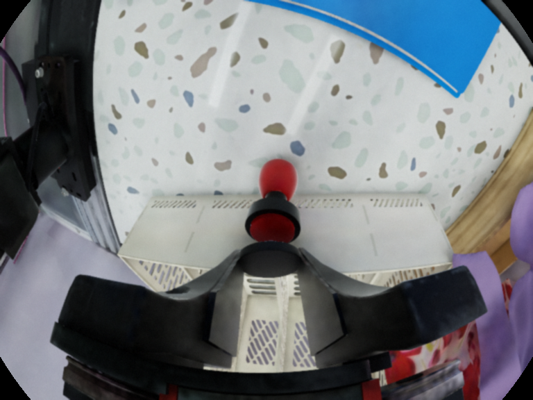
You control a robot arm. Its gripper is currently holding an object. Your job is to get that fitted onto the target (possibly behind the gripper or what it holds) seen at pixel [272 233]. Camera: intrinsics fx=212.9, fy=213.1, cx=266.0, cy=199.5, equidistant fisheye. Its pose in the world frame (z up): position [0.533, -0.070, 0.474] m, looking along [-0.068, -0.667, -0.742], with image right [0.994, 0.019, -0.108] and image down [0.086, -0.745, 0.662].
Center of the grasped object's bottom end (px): (269, 257)
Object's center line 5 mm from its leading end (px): (269, 263)
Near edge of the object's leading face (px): (271, 240)
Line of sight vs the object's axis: 62°
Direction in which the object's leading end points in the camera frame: [-0.01, -0.72, 0.69]
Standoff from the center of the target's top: 1.75 cm
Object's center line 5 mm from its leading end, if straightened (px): (268, 263)
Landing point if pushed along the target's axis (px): (272, 236)
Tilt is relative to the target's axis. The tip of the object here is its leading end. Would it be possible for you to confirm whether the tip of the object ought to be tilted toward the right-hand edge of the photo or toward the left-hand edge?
It ought to be tilted toward the right-hand edge.
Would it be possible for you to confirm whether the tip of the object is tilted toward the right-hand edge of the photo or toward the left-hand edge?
It is tilted toward the left-hand edge.
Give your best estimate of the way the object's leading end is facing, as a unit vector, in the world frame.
[-0.12, 0.07, -0.99]
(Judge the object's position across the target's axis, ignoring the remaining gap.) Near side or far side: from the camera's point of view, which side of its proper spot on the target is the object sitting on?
Far side
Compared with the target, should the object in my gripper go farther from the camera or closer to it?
It should go closer to the camera.
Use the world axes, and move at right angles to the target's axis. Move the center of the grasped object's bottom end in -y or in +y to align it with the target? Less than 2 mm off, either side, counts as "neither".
+y
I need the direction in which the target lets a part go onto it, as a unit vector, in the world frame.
[0.00, 0.00, -1.00]
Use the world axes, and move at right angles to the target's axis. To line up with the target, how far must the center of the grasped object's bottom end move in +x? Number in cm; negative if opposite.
-0.01
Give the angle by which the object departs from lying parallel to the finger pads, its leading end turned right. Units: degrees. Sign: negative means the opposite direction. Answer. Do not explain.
0
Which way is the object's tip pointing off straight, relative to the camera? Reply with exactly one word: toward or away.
toward
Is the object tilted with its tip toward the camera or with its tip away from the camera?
It's tilted 4° with its tip toward the camera.
